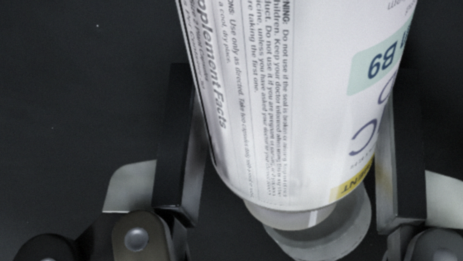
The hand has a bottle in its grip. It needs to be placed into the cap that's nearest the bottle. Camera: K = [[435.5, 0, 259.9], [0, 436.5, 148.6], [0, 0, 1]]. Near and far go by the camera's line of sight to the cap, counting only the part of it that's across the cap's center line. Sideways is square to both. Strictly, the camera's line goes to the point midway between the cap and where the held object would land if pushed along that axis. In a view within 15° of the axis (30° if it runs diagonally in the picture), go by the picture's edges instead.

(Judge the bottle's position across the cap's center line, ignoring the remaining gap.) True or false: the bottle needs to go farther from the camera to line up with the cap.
False
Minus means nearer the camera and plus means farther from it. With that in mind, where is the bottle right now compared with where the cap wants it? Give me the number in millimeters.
+2.5 mm
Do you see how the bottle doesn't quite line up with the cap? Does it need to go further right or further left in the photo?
It needs to go further right.
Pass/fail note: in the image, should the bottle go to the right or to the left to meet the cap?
To the right
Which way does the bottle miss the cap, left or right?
left
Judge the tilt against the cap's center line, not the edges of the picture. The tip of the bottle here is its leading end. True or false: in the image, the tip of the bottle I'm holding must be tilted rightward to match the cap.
True
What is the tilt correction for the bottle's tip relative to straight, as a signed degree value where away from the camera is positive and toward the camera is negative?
-11°
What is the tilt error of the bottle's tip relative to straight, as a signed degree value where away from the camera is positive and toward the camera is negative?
+11°
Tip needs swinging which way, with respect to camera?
Toward the camera.
